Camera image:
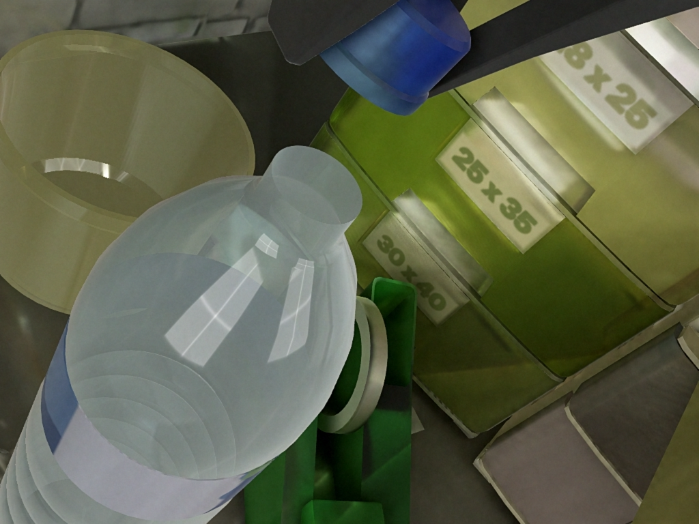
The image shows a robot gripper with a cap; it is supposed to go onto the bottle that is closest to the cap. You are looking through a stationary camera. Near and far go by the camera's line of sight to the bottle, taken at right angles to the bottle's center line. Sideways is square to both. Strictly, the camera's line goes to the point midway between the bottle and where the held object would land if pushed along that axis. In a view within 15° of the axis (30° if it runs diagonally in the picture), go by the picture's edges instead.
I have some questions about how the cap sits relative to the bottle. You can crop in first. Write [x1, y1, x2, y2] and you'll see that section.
[150, 10, 460, 320]
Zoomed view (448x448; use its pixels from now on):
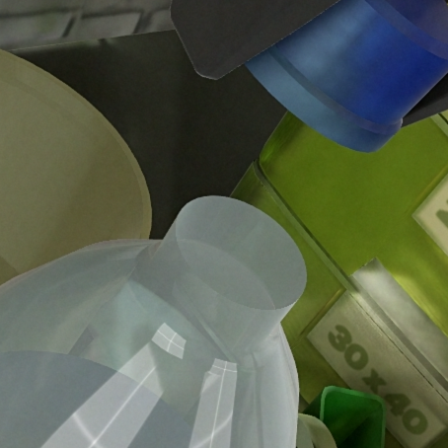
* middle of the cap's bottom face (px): (303, 67)
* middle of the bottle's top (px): (242, 250)
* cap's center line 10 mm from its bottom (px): (345, 19)
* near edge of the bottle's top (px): (216, 292)
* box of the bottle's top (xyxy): [175, 196, 306, 309]
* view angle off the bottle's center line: 51 degrees
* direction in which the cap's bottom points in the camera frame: [-0.63, 0.57, 0.52]
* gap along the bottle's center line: 33.4 mm
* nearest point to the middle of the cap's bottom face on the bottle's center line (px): (338, 113)
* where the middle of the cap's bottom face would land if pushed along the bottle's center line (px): (212, 208)

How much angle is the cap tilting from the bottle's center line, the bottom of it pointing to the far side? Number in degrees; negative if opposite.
-10

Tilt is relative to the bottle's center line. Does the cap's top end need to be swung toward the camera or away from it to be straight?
The top end needs to be swung toward the camera.

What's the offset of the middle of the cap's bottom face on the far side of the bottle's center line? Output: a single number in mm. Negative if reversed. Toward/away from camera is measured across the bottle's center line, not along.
5.2

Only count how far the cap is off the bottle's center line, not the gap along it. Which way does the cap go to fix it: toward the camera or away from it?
Toward the camera, 5.2 mm.

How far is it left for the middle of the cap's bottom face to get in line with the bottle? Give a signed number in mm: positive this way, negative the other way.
-8.6

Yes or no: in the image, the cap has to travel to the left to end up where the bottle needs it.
No

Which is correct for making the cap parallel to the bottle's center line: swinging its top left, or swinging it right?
left
